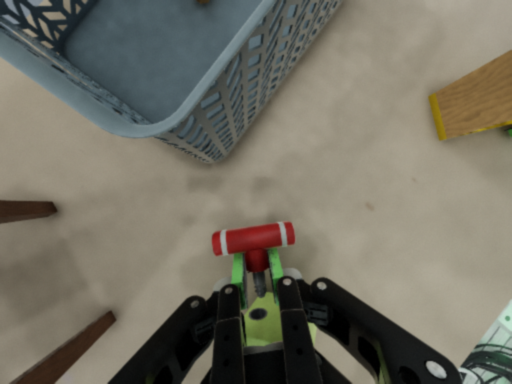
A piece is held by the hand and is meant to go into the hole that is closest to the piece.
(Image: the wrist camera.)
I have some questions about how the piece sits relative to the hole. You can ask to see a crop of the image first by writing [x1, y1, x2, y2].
[190, 240, 320, 370]
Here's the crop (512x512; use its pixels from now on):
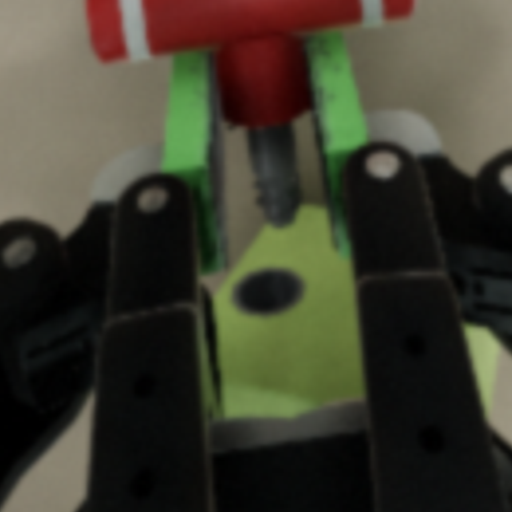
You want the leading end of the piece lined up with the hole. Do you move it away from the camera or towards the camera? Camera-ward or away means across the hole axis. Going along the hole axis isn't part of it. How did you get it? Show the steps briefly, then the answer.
Leading end at (282, 222), hole at (268, 290)
Gap along the axis ≈ 21.7 mm
Pushed straight in, it lands at (294, 329)
Its miss has a component of 42.1 px towards the camera
Scale that way ≈ 3.16 px/mm
Offset = 42.1 / 3.16 = 13.3 mm
Final answer: Away
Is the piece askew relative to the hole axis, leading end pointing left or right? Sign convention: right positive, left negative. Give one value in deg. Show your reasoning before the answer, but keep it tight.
Leading end at (282, 222)
30 mm back along its center line: (262, 74)
If it were straight, that would be at (264, 74)
The difference has a component of 2.6 px left
At about 4.89 px/mm, that's 2.6 / 4.89 = 0.5 mm
Its tail end leans asin(0.5 / 30) = 1° that way, so its leading end points right
Final answer: 1
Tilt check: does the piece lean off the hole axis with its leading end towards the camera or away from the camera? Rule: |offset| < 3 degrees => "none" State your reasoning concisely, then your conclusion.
If it were straight, the piece would be seen about 62° from end-on
It's seen about 62° from end-on
Its tail end leans 62 - 62 = 0°
Final answer: none
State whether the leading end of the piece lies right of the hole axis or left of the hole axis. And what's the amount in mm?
4.7 mm right
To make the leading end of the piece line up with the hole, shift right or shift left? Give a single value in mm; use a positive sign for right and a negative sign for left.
-4.7
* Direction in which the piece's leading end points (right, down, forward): [0.13, 0.99, -0.02]
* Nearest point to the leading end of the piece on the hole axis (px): (256, 192)
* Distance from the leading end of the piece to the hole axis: 14.1 mm
